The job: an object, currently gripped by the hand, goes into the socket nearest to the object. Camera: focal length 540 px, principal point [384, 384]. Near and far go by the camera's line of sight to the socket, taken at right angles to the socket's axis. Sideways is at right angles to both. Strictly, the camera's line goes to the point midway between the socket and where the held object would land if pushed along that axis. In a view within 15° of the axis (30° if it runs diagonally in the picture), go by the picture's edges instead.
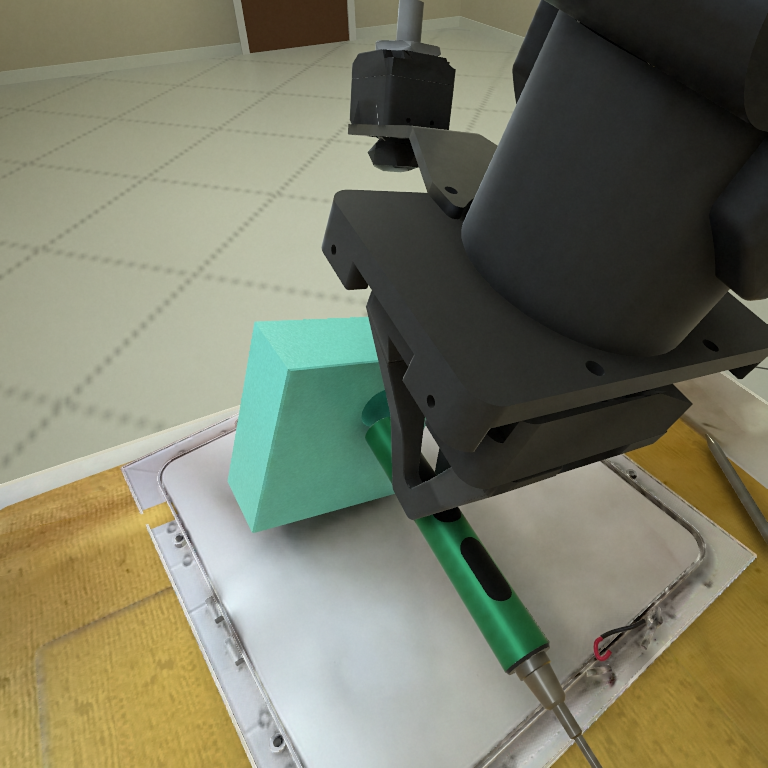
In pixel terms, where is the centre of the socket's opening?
[382, 408]

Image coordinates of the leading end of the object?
[382, 429]

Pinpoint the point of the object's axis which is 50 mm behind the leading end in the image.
[447, 532]

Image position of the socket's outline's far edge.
[391, 419]

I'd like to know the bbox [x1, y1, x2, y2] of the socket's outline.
[361, 388, 402, 426]

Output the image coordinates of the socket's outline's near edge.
[373, 396]

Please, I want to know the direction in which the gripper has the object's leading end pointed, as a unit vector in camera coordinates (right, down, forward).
[-0.46, -0.67, 0.58]

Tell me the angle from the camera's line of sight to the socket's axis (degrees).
54°

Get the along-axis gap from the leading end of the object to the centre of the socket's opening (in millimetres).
4.7 mm

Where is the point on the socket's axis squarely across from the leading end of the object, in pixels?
[388, 415]

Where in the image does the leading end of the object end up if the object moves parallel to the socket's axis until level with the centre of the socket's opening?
[376, 421]

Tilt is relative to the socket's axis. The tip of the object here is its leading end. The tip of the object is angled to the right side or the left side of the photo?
It is angled to the right side.

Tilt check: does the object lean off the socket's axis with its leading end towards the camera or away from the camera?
Towards

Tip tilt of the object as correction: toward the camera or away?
As correction, the tip should be tilted 3° away from the camera.

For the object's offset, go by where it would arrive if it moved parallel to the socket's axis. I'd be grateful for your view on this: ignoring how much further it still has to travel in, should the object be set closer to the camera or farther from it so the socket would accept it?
closer

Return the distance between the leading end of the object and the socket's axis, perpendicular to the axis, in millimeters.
7.1 mm
